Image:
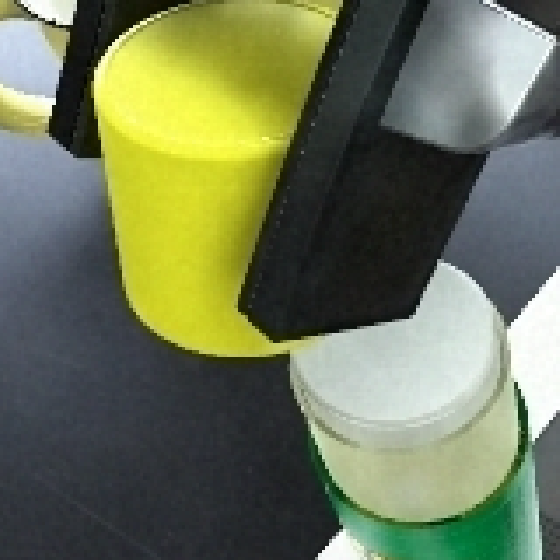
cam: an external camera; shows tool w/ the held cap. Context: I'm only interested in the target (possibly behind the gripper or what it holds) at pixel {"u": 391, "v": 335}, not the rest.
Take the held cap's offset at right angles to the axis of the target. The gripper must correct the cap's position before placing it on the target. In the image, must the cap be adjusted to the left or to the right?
To the right

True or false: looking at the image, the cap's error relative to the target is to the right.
False

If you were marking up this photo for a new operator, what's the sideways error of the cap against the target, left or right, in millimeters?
Left, 13.6 mm

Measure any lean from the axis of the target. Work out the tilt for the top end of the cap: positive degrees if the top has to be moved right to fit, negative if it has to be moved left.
-13°

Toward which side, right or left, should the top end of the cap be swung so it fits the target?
left

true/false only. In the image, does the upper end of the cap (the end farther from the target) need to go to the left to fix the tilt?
true

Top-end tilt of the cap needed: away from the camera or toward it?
The top end needs tilting 9° toward the camera.

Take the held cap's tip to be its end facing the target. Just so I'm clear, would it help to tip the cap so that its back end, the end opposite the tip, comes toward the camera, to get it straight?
Yes

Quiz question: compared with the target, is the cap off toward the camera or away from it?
Away from it

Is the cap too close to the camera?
No.

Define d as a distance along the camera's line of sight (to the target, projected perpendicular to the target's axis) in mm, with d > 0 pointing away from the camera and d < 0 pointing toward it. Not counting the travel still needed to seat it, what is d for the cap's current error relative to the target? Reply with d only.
10.4
